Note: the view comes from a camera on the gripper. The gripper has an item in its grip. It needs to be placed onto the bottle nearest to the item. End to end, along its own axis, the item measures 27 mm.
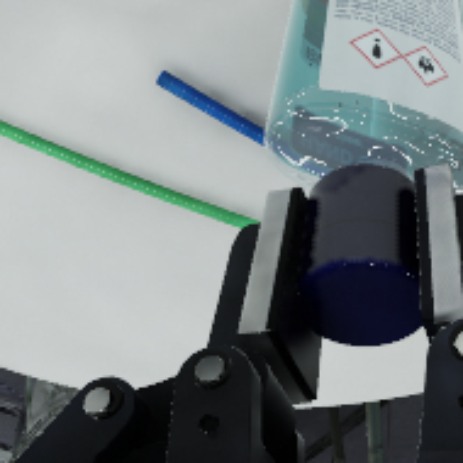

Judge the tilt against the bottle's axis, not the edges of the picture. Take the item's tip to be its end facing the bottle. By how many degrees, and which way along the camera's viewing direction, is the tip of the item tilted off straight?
11° away from the camera
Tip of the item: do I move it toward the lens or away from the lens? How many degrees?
Toward the lens, 11°
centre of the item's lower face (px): (365, 208)
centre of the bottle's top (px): (376, 182)
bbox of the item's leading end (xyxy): [307, 162, 424, 248]
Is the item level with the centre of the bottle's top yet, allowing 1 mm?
no
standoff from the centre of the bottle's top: 6 mm
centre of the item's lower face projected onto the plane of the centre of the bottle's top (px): (366, 183)
